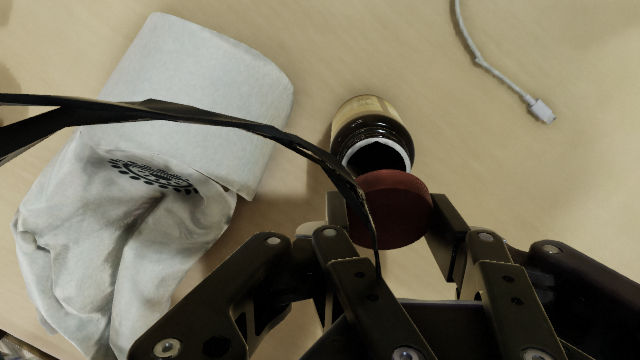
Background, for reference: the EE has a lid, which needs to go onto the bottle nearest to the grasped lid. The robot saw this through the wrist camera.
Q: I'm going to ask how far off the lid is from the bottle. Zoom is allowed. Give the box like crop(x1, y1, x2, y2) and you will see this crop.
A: crop(300, 100, 470, 270)
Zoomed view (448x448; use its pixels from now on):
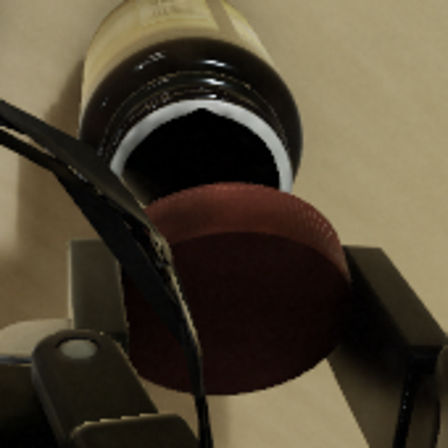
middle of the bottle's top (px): [199, 189]
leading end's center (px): [220, 273]
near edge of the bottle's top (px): [178, 102]
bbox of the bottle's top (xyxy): [106, 102, 290, 271]
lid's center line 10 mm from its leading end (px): [227, 317]
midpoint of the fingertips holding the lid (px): [216, 292]
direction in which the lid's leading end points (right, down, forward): [0.02, -0.67, 0.74]
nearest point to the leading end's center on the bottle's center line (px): [210, 239]
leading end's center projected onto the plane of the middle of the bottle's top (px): [207, 220]
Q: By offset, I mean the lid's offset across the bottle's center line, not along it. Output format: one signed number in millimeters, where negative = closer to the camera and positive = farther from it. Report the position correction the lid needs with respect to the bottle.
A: -6.7
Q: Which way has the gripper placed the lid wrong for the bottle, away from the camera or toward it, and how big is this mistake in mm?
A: Away from the camera, 6.7 mm.
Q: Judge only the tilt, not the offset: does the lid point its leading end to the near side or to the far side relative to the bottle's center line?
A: near side
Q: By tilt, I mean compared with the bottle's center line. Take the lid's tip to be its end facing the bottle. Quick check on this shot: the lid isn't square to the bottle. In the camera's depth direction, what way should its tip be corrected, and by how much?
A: Away from the camera, 19.0°
